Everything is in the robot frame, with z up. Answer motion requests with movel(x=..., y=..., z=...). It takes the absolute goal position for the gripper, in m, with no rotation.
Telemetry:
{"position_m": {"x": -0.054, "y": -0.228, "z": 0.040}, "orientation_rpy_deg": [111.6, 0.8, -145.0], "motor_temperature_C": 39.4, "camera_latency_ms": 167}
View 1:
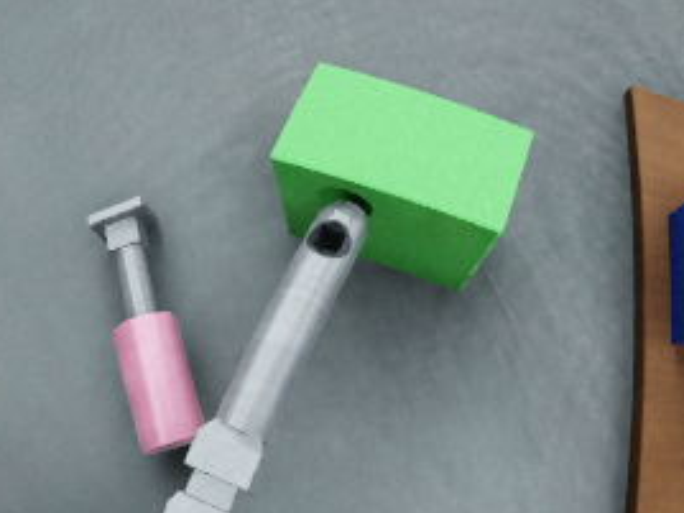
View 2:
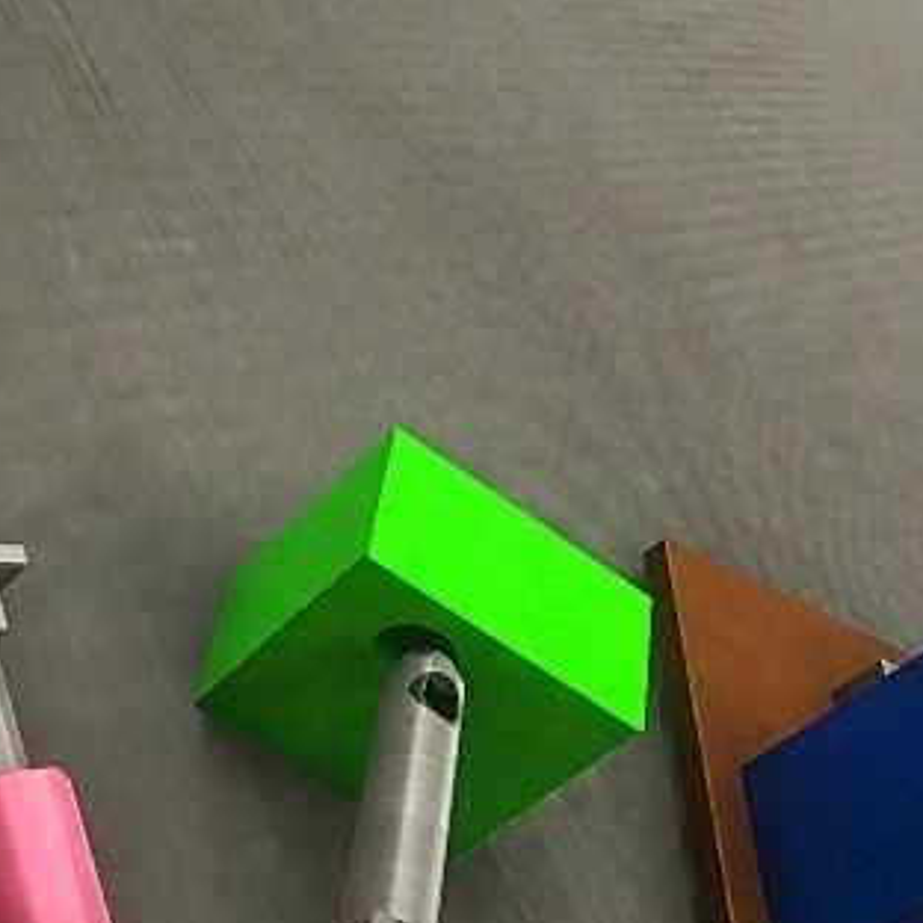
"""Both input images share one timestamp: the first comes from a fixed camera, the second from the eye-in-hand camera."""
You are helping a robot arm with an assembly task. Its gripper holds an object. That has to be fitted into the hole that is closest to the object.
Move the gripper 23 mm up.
movel(x=-0.054, y=-0.228, z=0.063)
